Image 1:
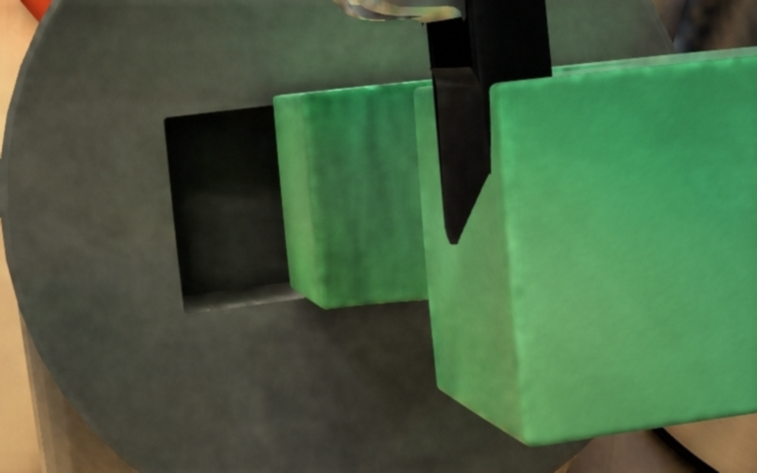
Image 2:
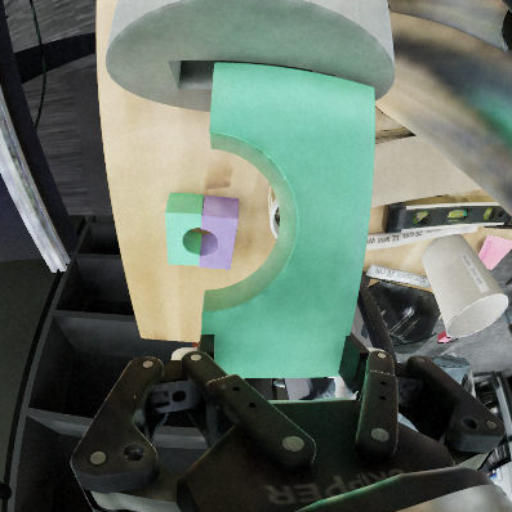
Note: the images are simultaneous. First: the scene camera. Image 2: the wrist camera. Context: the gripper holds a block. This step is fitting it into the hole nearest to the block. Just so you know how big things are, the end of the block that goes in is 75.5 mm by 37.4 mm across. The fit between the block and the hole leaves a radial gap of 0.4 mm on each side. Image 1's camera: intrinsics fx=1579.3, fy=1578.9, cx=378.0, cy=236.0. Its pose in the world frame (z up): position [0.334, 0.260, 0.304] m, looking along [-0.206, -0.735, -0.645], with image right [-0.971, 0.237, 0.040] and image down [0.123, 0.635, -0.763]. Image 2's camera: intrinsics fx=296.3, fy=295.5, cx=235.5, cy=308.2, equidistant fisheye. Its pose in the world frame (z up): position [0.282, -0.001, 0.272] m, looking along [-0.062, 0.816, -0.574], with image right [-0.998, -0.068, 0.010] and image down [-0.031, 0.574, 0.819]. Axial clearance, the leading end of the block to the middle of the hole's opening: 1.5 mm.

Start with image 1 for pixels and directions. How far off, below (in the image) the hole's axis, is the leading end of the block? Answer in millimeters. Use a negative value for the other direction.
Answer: -4.0
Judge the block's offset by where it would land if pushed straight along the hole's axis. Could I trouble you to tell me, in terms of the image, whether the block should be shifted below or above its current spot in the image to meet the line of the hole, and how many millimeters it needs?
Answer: Below, 4.0 mm
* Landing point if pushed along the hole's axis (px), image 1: [465, 170]
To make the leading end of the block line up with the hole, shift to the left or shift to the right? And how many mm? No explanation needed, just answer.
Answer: Left, 19.8 mm
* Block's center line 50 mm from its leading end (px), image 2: [285, 175]
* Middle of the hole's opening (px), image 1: [367, 192]
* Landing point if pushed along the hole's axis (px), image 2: [290, 81]
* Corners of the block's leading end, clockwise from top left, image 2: [213, 60], [374, 86], [345, 107], [214, 90]
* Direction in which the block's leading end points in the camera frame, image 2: [0.05, -0.94, -0.33]
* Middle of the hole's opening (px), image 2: [249, 78]
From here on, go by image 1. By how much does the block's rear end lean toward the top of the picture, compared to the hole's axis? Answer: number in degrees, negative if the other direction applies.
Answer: 0.5
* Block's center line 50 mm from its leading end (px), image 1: [548, 181]
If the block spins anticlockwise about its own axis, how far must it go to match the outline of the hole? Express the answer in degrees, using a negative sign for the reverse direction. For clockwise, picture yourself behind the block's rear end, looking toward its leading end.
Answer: 0.5
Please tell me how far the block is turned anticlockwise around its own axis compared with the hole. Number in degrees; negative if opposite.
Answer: -0.5
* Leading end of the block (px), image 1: [467, 170]
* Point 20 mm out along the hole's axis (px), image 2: [247, 112]
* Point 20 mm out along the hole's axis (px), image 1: [390, 198]
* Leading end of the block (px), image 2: [290, 83]
